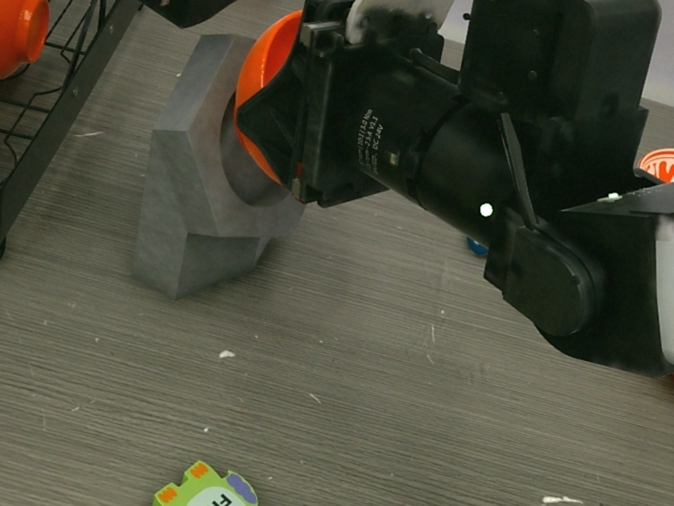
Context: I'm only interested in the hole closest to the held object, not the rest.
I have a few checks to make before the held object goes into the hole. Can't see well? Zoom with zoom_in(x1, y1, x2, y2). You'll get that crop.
zoom_in(60, 0, 370, 310)
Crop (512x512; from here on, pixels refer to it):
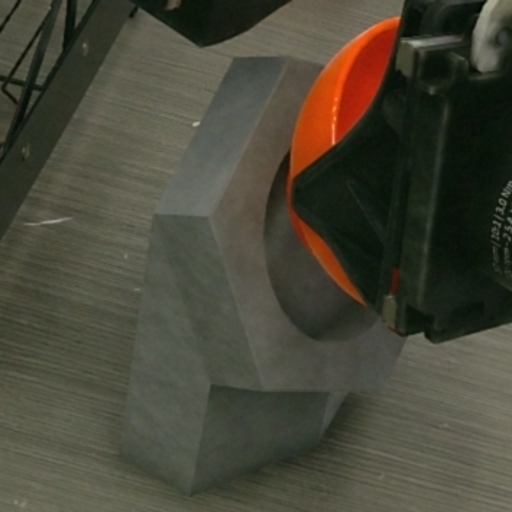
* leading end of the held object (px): (331, 205)
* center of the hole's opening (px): (340, 232)
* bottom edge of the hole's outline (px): (335, 343)
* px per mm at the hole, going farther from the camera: 1.7
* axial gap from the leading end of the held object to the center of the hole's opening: 6 mm
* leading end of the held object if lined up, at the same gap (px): (352, 233)
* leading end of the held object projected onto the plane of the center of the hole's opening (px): (319, 204)
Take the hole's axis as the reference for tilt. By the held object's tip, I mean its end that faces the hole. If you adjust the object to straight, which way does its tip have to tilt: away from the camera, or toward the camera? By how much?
Toward the camera, 3 degrees
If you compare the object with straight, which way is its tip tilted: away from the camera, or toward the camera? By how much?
Away from the camera, 3 degrees
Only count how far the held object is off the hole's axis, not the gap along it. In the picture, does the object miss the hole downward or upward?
It misses upward in the picture.
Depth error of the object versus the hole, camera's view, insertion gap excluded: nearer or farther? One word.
nearer
